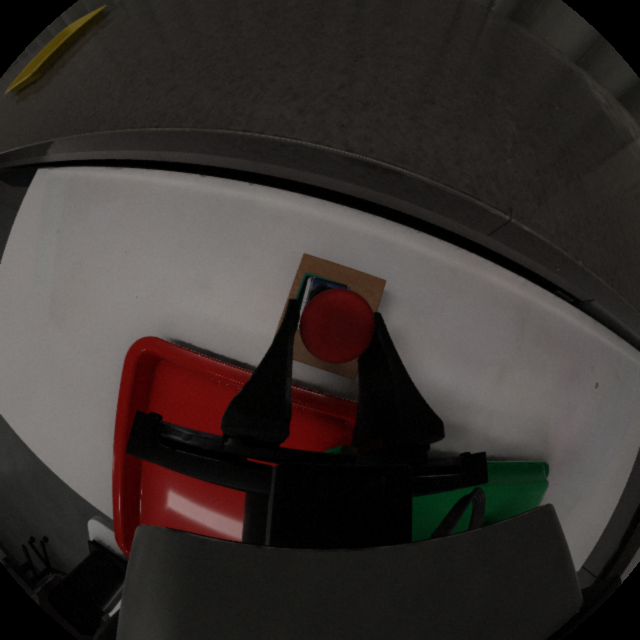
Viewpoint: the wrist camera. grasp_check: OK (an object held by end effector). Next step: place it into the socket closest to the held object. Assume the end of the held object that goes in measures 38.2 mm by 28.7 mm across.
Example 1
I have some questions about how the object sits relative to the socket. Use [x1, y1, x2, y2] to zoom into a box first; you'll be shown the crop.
[240, 220, 400, 380]
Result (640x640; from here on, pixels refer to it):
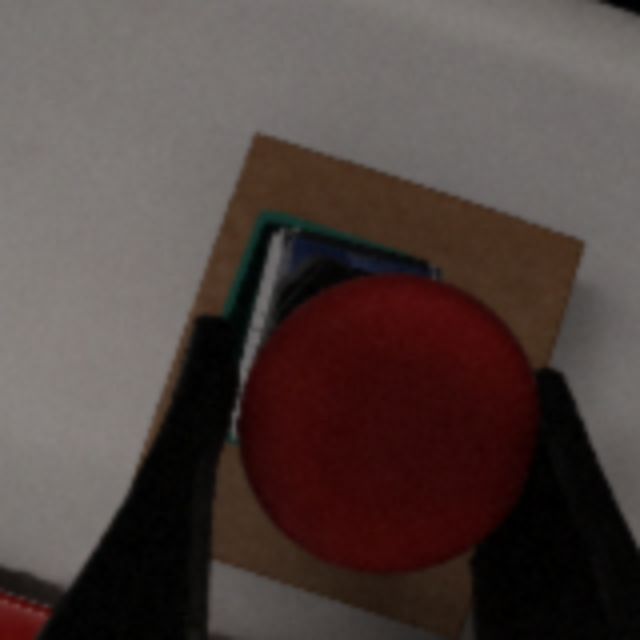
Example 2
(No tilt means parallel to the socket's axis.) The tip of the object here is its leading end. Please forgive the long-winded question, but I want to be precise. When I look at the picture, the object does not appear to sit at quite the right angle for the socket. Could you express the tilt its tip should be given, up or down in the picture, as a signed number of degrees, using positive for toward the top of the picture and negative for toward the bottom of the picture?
-17°
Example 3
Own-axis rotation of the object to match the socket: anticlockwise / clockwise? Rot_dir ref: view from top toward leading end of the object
Clockwise
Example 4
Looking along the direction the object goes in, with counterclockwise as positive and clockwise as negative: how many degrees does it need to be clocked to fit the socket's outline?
-5°
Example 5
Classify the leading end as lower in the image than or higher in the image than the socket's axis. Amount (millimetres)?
1 mm lower
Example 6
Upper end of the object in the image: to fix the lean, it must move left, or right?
left
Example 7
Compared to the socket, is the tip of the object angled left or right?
Left.
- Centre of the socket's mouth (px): [306, 342]
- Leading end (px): [325, 339]
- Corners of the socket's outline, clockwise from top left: [262, 217], [419, 268], [351, 472], [192, 419]
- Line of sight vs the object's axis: 12°
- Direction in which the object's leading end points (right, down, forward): [-0.12, -0.21, 0.97]
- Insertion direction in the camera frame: [0.00, 0.08, 1.00]
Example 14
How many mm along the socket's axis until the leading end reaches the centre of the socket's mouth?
Hard to tell from nearly end-on: probably 5 to 27 mm. A look from the side would help.
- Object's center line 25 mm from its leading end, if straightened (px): [326, 318]
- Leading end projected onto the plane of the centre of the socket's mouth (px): [325, 345]
